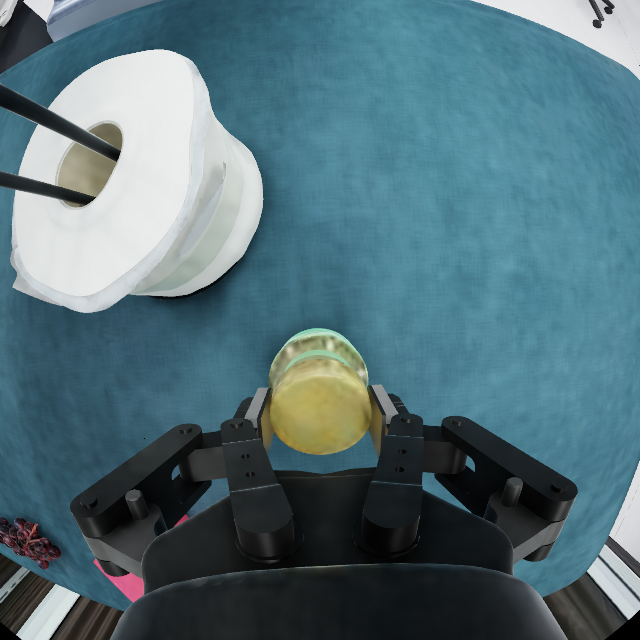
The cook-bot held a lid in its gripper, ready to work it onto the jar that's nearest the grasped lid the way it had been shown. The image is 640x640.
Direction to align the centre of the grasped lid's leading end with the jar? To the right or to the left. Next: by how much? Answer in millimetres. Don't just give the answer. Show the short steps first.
Leading end at (320, 400), jar at (318, 393)
Gap along the axis ≈ 12.1 mm
Pushed straight on, it lands at (319, 392)
Its miss has a component of 1.1 px to the right
Scale that way ≈ 1.9 px/mm
Offset = 1.1 / 1.9 = 0.6 mm
Answer: 0.6 mm left

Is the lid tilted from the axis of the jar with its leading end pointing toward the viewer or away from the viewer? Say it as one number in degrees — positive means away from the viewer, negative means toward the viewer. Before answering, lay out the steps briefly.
Leading end at (320, 400)
10 mm back along its center line: (320, 412)
If it were straight, that would be at (320, 408)
The difference has a component of 5.0 px away from the viewer
At about 1.97 px/mm, that's 5.0 / 1.97 = 2.5 mm
Its tail end leans asin(2.5 / 10) = 14° that way, so its leading end points toward the viewer
Answer: -14

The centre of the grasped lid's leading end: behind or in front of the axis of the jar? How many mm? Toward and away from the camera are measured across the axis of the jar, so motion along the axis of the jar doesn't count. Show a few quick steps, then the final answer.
Leading end at (320, 400), jar at (318, 393)
Gap along the axis ≈ 12.1 mm
Pushed straight on, it lands at (319, 392)
Its miss has a component of 1.1 px toward the viewer
Scale that way ≈ 1.78 px/mm
Offset = 1.1 / 1.78 = 0.6 mm
Answer: 0.6 mm in front
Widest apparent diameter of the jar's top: 80 px
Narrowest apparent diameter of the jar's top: 74 px
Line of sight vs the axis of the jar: 20°
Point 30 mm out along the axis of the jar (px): (319, 416)
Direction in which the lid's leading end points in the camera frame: [-0.02, -0.36, 0.93]
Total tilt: 15°
